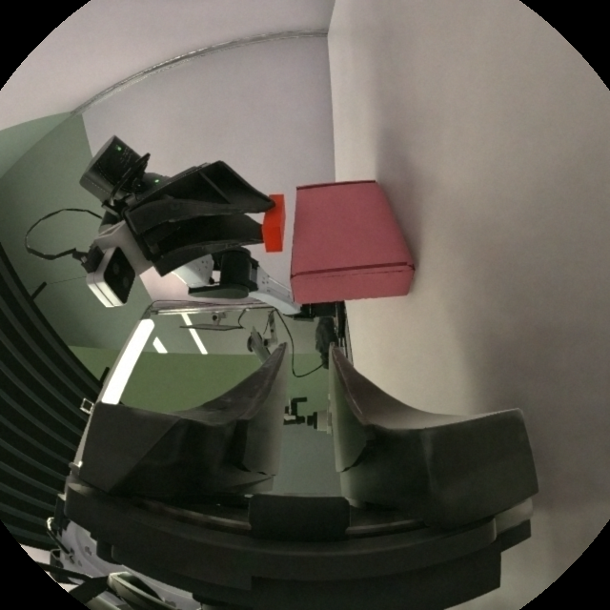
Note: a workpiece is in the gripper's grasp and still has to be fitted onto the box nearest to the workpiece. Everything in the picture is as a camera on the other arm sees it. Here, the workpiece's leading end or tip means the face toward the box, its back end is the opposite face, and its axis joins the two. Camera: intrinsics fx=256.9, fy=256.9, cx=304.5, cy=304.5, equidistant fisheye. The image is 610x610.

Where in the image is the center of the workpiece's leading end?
[283, 221]

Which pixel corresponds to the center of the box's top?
[295, 235]

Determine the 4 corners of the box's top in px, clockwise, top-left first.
[296, 187], [298, 208], [294, 303], [290, 279]

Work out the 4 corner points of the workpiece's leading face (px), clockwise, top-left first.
[284, 193], [285, 216], [282, 252], [279, 226]

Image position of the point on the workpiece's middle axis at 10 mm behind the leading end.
[271, 221]

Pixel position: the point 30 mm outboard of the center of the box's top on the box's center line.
[260, 237]

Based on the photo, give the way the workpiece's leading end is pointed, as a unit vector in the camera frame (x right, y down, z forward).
[1.00, -0.01, -0.01]

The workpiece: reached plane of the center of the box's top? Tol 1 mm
no

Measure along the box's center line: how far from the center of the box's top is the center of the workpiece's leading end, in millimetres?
9 mm

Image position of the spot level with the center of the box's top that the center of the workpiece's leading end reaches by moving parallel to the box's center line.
[293, 220]

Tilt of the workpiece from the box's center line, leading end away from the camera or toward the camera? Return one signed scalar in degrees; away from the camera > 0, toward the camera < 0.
2

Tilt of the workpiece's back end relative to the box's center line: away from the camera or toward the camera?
toward

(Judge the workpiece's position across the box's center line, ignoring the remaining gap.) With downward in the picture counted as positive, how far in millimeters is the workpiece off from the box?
-12 mm

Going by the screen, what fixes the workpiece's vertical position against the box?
Bring it lower

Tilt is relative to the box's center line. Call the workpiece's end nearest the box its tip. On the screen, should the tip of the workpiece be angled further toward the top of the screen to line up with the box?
Yes

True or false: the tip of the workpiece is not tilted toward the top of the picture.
True

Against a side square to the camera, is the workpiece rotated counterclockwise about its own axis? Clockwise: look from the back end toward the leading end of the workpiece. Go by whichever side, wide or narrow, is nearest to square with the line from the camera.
no
